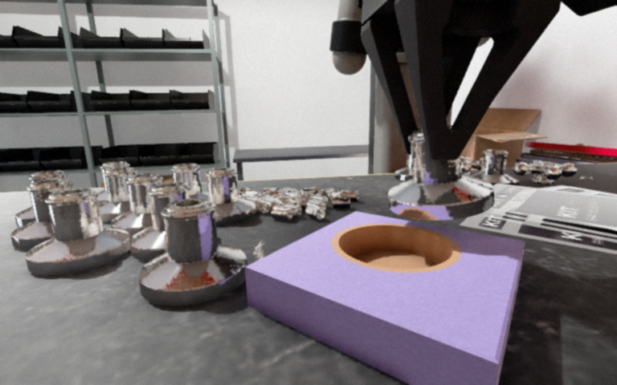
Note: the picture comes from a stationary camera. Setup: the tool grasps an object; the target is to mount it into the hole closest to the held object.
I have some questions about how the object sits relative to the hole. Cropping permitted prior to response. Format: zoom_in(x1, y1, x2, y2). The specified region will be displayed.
zoom_in(230, 80, 510, 360)
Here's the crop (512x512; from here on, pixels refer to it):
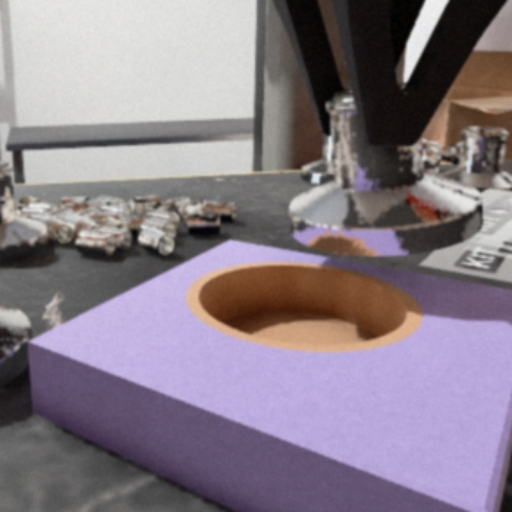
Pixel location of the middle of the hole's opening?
x=298, y=298
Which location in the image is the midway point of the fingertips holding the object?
x=365, y=140
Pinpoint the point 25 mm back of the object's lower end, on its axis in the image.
x=375, y=146
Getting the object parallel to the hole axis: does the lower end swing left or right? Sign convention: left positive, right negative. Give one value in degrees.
7
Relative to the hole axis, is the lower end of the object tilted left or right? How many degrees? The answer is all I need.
right, 7°
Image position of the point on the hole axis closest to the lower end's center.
x=300, y=245
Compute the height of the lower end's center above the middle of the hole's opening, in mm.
15.9 mm
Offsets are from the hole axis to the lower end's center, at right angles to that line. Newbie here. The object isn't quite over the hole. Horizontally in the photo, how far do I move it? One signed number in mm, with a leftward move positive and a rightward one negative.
+22.4 mm
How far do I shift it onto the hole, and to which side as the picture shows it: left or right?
22.4 mm to the left
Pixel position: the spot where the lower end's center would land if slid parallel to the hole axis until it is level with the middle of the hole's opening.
x=377, y=269
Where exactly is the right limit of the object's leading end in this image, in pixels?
x=481, y=217
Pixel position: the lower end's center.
x=381, y=222
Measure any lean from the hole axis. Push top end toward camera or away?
away
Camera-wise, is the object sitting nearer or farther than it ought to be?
farther
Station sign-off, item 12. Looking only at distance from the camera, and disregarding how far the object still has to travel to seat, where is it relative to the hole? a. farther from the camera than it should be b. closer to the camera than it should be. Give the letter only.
a
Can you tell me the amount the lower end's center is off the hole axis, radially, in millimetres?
38.8 mm
